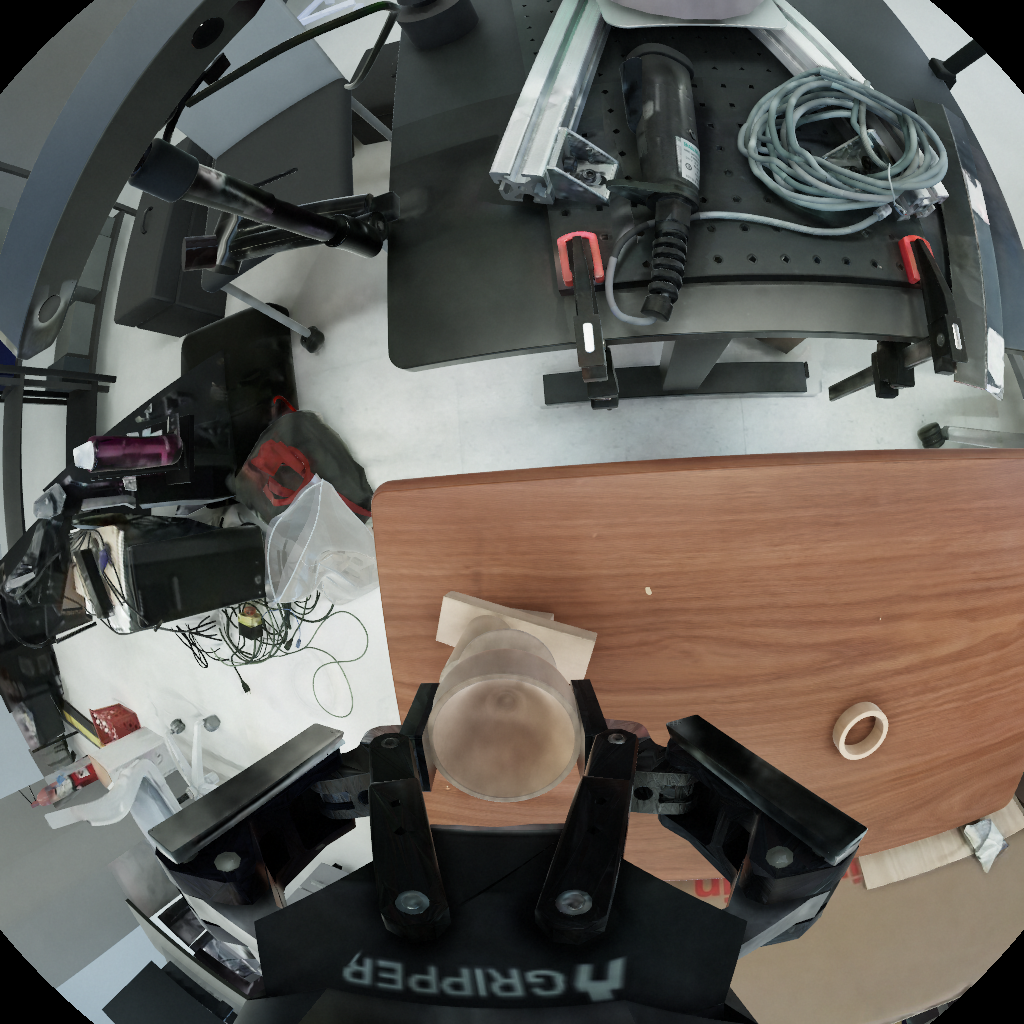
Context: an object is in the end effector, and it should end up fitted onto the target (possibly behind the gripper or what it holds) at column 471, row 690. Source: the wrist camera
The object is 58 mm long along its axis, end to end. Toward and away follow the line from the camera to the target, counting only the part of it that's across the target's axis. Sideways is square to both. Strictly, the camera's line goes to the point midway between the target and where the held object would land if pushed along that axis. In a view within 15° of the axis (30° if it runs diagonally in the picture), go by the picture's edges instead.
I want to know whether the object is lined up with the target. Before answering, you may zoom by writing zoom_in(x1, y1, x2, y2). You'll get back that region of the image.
zoom_in(290, 540, 620, 870)
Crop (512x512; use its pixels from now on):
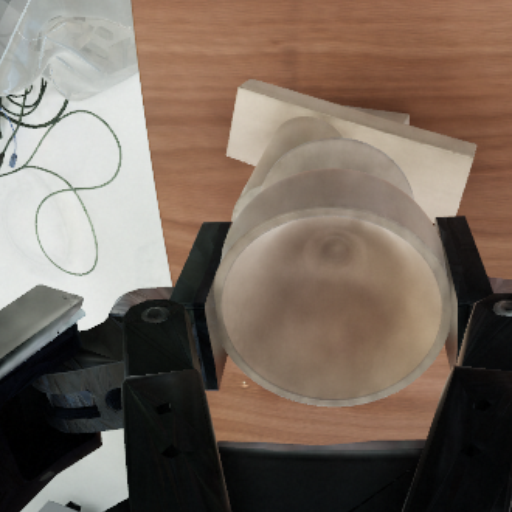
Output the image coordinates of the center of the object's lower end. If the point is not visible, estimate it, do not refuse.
(336, 208)
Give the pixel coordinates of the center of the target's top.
(280, 233)
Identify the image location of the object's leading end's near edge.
(378, 146)
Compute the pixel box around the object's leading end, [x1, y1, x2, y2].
[259, 135, 413, 276]
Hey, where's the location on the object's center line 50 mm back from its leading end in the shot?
(331, 296)
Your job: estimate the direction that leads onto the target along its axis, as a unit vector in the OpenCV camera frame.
[0.26, -0.09, 0.96]
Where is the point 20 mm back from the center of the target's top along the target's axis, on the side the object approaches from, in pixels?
(254, 265)
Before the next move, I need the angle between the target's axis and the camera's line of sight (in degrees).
34°
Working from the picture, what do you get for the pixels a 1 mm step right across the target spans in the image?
3.5
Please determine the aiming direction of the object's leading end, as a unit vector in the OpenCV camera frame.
[0.01, -0.02, 1.00]
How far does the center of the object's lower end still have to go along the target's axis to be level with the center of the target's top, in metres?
0.0056 m
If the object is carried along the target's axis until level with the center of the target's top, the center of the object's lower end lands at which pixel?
(342, 200)
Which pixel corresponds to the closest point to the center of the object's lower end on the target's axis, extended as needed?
(274, 241)
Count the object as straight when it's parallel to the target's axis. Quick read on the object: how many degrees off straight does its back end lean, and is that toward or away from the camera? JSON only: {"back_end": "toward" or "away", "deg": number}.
{"back_end": "toward", "deg": 12}
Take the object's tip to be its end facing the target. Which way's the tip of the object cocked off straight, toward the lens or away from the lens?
Away
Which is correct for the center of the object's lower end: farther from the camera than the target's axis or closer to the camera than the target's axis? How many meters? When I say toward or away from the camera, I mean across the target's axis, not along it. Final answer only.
closer, 0.0207 m
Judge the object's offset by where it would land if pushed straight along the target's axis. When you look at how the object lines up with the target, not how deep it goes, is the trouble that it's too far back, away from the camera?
No
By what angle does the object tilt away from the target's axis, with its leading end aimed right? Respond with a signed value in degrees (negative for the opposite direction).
-10
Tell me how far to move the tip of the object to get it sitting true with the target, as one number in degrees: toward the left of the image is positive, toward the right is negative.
-10°
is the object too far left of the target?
no
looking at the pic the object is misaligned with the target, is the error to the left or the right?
to the right
